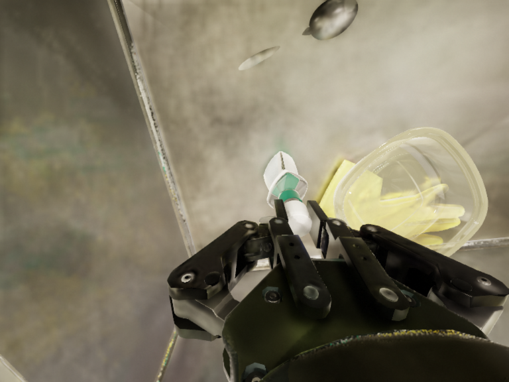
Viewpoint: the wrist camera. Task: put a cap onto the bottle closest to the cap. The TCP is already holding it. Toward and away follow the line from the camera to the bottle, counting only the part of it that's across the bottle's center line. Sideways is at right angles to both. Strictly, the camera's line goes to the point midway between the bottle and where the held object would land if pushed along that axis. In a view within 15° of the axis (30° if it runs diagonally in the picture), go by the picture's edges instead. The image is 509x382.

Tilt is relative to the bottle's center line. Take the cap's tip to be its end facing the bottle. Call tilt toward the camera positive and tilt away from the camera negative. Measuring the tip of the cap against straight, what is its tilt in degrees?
+6°
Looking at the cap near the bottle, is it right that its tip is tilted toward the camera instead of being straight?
Yes
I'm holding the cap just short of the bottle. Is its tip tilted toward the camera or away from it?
Toward the camera.
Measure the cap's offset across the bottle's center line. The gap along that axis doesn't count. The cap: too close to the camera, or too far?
Too close
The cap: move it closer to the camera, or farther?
Farther
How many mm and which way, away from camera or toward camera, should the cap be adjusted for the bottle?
2 mm away from the camera.
